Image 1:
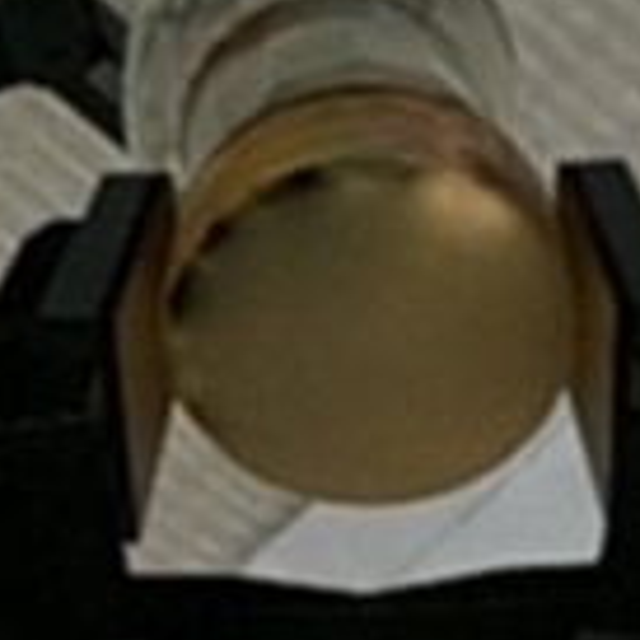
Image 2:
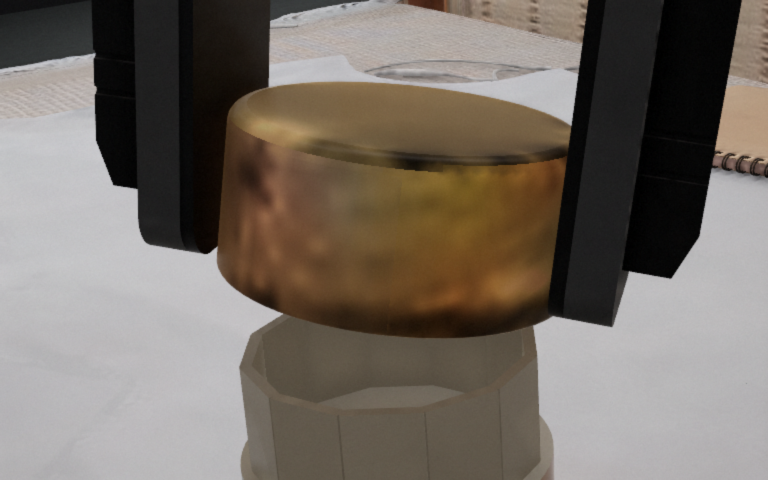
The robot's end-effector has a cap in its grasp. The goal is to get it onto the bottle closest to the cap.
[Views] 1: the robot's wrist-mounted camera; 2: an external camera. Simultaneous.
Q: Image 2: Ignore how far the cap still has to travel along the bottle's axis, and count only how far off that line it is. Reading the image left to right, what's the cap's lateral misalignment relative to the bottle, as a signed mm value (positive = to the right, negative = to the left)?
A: +1.1 mm

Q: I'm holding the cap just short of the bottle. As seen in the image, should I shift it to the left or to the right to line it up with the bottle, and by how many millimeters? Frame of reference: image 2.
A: To the left, 1.1 mm

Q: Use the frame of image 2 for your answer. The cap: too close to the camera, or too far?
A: Too far

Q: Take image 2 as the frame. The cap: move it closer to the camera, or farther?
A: Closer

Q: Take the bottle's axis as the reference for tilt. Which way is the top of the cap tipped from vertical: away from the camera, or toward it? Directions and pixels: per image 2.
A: away

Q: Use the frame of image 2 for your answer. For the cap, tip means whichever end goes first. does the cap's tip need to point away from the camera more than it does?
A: yes

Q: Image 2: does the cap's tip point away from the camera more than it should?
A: no

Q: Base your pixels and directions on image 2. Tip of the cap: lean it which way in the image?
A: Right
